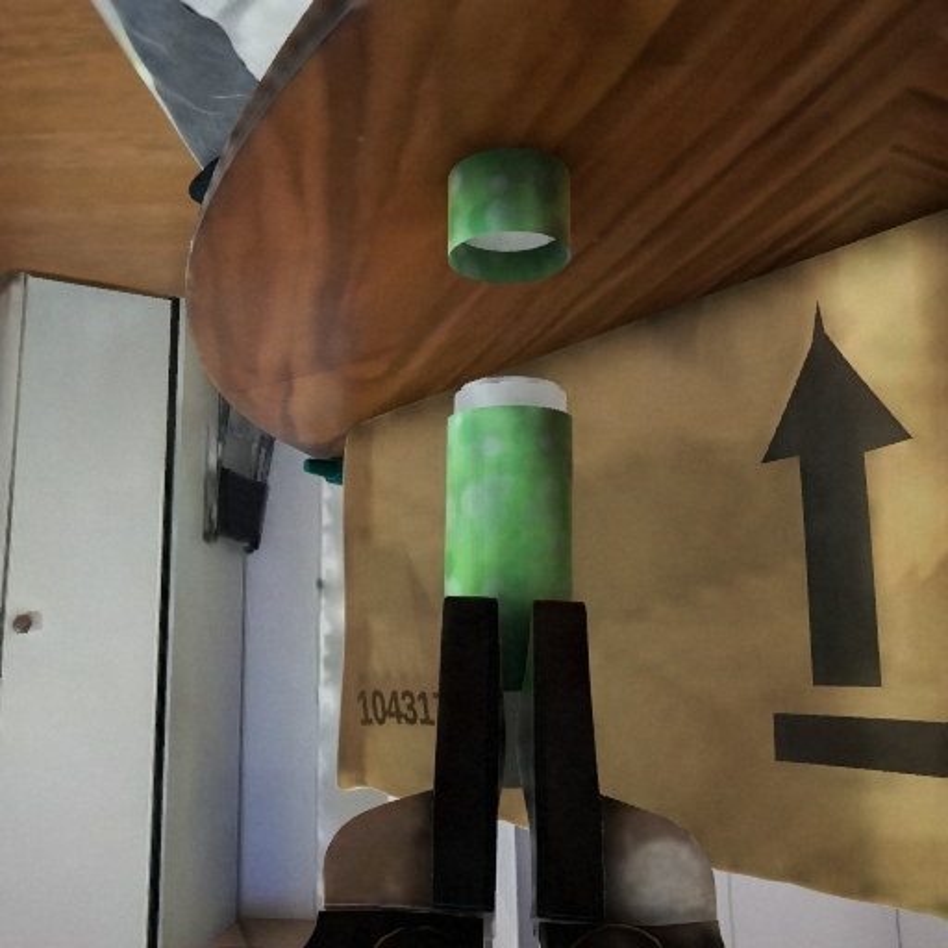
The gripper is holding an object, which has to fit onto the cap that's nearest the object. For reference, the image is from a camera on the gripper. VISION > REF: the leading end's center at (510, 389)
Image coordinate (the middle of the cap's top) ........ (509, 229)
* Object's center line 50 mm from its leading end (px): (510, 745)
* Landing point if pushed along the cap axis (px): (508, 235)
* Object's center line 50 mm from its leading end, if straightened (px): (513, 745)
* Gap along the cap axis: 24.1 mm
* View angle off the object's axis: 75°
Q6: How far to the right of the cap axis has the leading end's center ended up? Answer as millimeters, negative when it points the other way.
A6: -0.1
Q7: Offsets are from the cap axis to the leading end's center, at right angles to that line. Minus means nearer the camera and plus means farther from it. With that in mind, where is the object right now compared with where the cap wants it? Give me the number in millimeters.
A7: +2.0 mm
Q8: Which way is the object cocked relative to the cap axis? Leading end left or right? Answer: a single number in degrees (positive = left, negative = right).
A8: 0
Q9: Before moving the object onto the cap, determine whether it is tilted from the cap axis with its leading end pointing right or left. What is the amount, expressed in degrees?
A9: 0°
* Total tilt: 1°
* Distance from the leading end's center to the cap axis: 2.0 mm
